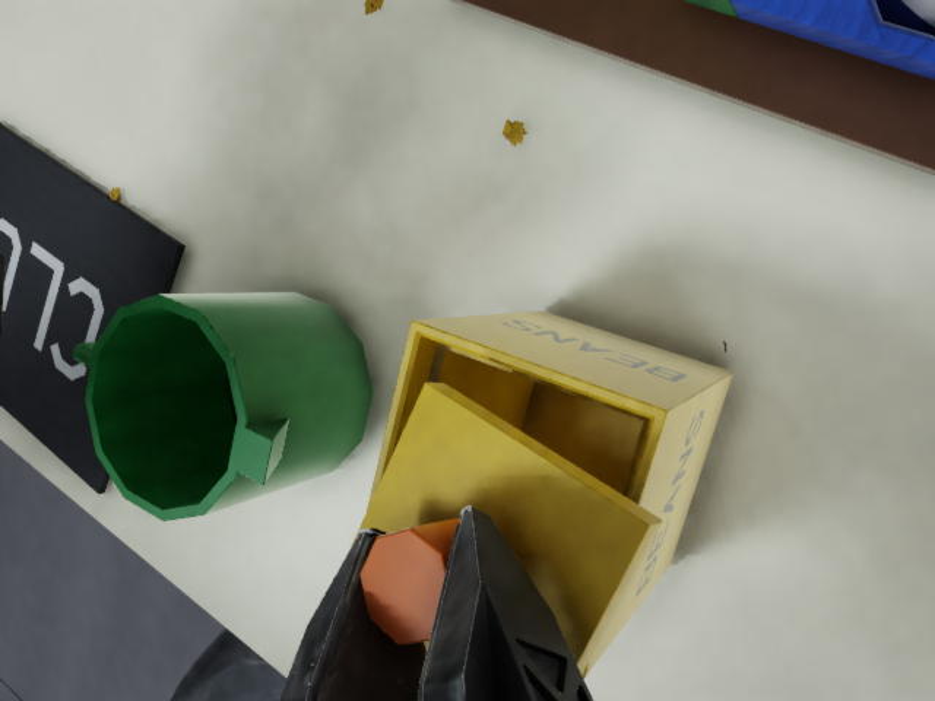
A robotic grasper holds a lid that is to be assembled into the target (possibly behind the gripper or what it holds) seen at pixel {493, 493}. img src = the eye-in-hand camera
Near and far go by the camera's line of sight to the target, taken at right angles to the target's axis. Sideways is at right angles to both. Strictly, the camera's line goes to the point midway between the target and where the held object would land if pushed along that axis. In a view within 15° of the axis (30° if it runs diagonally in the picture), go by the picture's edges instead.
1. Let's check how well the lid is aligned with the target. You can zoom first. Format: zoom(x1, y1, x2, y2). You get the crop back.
zoom(280, 181, 800, 701)
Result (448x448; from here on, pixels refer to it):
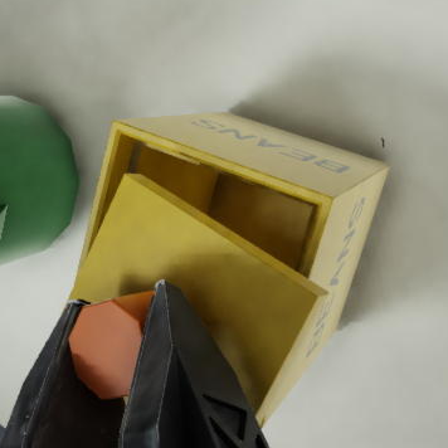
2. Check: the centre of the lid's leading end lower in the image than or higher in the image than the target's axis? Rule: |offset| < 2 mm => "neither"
Lower
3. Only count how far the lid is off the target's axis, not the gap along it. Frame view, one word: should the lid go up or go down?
up
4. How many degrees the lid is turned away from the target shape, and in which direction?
8.1° clockwise
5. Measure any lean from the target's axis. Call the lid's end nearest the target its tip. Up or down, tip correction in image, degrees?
Up 9.5°
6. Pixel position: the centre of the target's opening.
(183, 268)
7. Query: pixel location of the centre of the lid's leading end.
(182, 326)
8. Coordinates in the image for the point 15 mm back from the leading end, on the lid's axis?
(141, 339)
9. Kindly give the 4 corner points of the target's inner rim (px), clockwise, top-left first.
(117, 130), (320, 204), (254, 417), (72, 321)
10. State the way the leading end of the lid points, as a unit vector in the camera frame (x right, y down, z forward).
[0.53, 0.08, 0.85]
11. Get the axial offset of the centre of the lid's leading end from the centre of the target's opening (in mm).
10.0 mm
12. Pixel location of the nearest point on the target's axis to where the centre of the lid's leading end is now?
(162, 280)
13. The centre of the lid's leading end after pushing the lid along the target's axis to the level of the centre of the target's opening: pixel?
(203, 312)
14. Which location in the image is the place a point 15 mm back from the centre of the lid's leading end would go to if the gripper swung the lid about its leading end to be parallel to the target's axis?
(146, 352)
